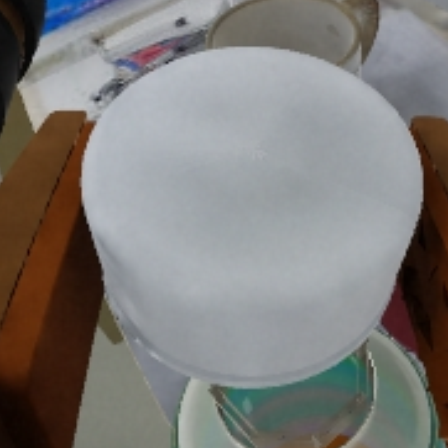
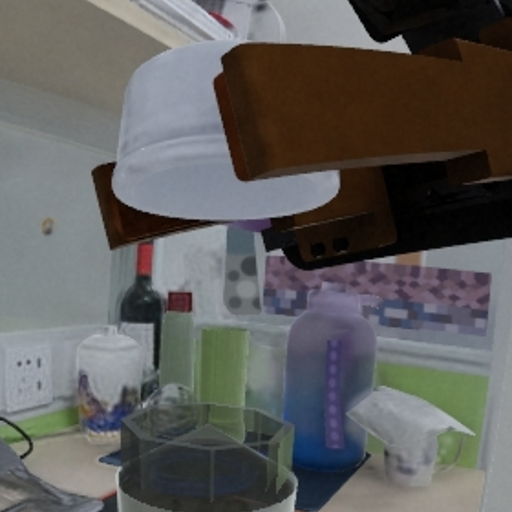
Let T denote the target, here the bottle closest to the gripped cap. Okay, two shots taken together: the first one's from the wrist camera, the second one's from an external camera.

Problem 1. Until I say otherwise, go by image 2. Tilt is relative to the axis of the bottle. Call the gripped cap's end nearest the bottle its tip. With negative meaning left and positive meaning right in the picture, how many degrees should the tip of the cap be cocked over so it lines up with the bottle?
-4°
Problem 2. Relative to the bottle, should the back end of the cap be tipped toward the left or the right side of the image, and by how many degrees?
Toward the right side, 4 degrees
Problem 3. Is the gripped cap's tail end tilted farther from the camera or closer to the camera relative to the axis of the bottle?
farther
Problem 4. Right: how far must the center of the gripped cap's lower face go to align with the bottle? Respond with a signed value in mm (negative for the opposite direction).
-0.3
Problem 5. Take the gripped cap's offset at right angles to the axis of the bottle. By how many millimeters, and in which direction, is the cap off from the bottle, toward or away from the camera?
1.7 mm toward the camera
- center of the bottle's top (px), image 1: (288, 364)
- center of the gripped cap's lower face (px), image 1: (249, 251)
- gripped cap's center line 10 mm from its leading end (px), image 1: (251, 193)
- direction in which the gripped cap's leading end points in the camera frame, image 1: [-0.07, 0.59, 0.80]
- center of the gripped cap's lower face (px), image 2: (225, 194)
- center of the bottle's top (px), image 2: (208, 421)
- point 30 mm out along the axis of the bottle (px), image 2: (221, 207)
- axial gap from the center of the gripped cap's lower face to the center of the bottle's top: 31.6 mm
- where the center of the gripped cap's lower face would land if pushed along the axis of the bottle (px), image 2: (210, 425)
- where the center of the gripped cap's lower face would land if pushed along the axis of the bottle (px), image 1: (277, 361)
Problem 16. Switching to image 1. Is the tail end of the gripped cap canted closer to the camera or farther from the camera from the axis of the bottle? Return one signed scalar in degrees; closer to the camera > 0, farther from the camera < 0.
2
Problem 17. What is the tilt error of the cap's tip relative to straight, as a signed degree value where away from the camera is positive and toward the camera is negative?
+2°
